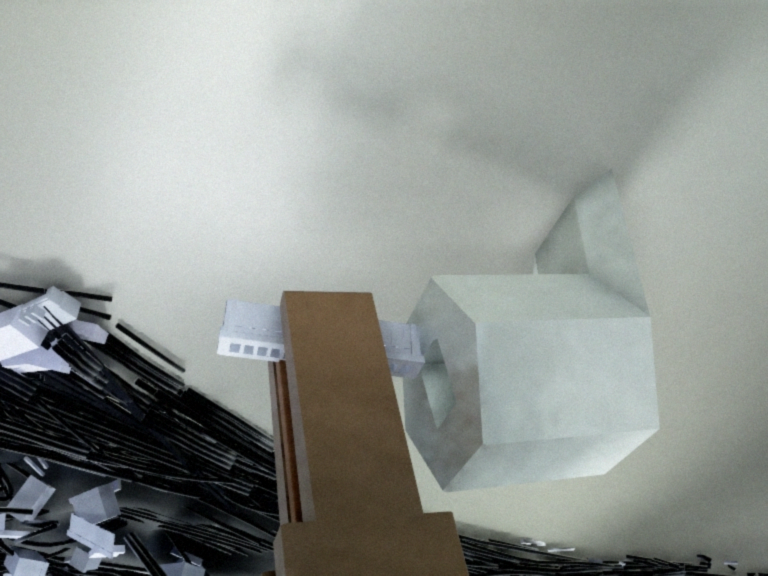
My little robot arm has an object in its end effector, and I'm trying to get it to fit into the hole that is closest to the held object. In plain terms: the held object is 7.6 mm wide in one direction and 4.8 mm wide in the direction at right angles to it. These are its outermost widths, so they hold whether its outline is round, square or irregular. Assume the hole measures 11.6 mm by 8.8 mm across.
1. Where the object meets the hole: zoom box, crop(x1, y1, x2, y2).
crop(230, 210, 520, 500)
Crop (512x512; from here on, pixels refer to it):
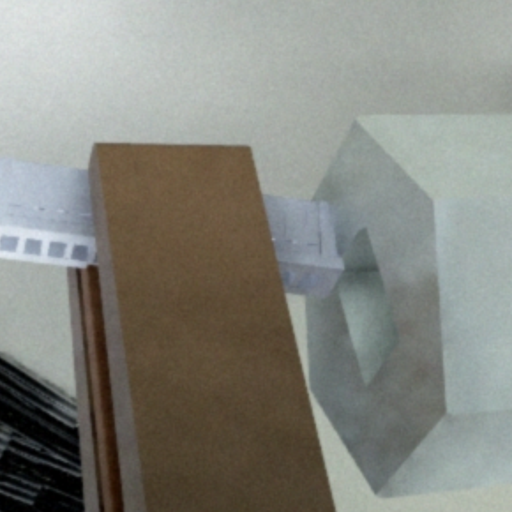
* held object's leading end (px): [334, 248]
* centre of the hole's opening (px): [365, 304]
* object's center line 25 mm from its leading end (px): [55, 212]
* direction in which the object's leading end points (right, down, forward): [0.97, 0.14, 0.21]
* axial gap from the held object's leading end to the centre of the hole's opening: 0 mm
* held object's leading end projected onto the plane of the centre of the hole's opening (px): [339, 248]
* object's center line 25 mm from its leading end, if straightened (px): [58, 261]
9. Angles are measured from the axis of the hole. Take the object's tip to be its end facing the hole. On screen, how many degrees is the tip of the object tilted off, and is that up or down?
10°, down
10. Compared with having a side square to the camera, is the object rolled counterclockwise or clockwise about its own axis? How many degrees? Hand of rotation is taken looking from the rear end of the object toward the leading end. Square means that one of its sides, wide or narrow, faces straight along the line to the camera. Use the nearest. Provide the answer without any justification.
counterclockwise, 36°
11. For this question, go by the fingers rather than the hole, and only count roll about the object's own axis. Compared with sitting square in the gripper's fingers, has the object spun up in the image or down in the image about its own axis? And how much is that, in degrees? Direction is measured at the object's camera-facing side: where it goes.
up, 1°
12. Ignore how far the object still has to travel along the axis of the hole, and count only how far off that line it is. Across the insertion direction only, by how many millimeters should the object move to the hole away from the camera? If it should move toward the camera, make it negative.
-5 mm
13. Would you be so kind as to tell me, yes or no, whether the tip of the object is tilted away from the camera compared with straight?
No
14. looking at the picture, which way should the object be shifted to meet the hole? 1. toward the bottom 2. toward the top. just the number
1
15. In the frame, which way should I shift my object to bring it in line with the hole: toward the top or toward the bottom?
bottom
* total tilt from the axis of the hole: 12°
